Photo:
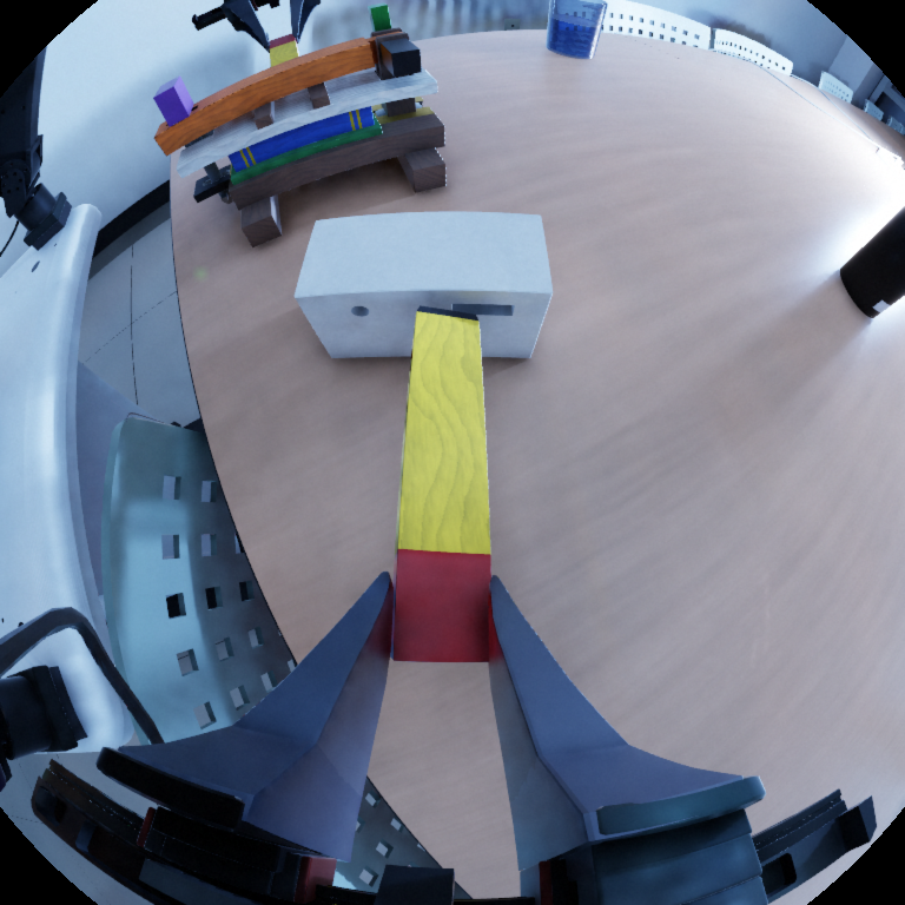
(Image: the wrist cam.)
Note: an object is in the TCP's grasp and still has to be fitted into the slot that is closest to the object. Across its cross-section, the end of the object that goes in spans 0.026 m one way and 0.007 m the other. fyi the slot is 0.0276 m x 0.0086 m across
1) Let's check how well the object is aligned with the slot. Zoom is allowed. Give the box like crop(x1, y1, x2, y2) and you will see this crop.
crop(300, 150, 650, 500)
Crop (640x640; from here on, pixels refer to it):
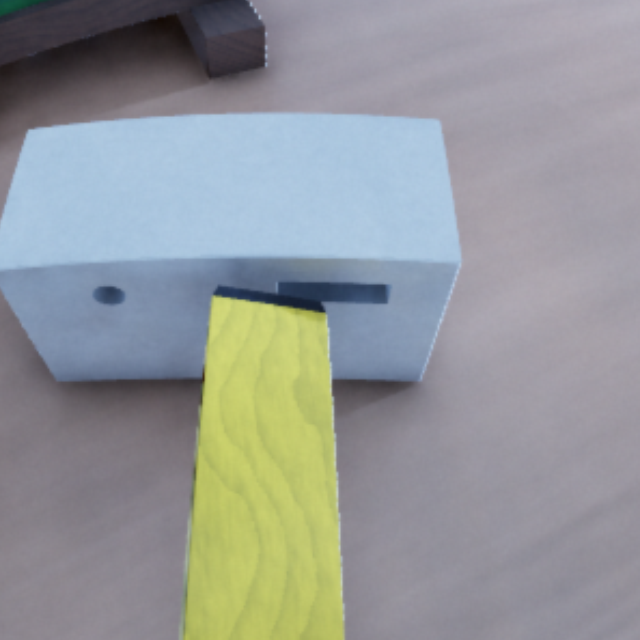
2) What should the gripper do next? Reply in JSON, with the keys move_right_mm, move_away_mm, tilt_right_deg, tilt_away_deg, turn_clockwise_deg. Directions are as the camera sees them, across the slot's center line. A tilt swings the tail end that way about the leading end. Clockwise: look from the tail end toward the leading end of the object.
{"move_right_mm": 15.1, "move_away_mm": 10.1, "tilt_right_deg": 0, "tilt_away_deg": 13, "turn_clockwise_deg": -12}
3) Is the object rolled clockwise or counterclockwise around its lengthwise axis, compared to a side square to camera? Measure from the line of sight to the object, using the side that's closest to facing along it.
clockwise
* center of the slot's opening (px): (333, 292)
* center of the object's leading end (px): (269, 294)
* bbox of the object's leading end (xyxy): [216, 283, 322, 305]
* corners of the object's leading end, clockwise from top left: (217, 283), (322, 300), (320, 305), (216, 289)
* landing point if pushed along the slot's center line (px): (270, 268)
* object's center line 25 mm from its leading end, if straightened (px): (266, 390)
